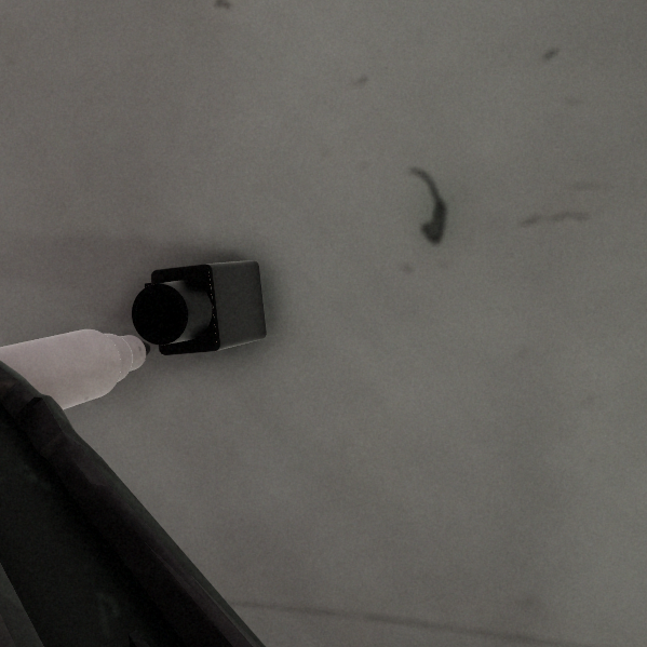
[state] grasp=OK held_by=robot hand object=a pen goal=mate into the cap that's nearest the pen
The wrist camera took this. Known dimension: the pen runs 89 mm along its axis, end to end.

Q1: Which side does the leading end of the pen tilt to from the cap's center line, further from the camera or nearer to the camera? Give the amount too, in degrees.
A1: 0.0 deg
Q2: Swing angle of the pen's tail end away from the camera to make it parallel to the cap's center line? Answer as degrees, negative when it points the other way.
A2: 0.0
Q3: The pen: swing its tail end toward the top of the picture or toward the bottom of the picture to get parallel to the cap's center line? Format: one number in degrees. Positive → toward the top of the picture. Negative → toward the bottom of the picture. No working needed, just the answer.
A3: 1.2
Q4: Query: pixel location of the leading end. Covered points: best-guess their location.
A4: (145, 348)
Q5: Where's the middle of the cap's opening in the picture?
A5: (159, 314)
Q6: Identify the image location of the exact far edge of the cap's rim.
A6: (136, 318)
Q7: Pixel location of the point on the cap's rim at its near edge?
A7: (181, 309)
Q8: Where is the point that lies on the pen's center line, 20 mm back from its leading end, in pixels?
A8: (83, 365)
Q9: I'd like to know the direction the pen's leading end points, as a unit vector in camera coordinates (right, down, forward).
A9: [0.42, -0.07, 0.90]
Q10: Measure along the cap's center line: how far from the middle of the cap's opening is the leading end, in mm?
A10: 8 mm
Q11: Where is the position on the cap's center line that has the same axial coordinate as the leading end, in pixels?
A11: (138, 317)
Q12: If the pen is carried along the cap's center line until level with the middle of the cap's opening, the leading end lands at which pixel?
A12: (166, 343)
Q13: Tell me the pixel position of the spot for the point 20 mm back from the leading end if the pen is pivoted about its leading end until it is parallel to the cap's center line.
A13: (82, 362)
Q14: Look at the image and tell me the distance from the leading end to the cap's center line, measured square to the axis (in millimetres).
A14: 4
